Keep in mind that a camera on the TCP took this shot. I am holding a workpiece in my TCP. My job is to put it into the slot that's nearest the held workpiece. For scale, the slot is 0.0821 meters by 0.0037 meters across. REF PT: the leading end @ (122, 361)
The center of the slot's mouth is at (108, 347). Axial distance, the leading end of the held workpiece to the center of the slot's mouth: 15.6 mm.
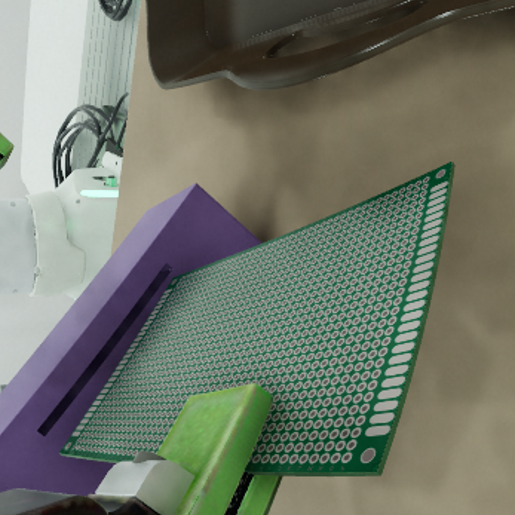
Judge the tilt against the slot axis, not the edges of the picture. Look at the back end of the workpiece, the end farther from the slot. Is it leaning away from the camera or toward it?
Away

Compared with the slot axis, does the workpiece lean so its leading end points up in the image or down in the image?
down

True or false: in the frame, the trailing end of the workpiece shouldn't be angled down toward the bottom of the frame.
False

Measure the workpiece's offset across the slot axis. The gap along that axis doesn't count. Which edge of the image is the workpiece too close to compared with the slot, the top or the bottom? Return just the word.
bottom

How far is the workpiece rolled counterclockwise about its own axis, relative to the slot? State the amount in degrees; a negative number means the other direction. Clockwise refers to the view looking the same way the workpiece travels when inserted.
0

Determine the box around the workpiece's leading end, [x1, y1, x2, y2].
[58, 277, 175, 455]

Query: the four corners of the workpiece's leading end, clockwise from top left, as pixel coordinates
(173, 277), (175, 280), (62, 455), (58, 452)

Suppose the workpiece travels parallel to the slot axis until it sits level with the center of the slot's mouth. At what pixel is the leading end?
(108, 359)

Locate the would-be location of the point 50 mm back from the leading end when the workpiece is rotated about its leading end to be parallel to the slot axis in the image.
(184, 366)
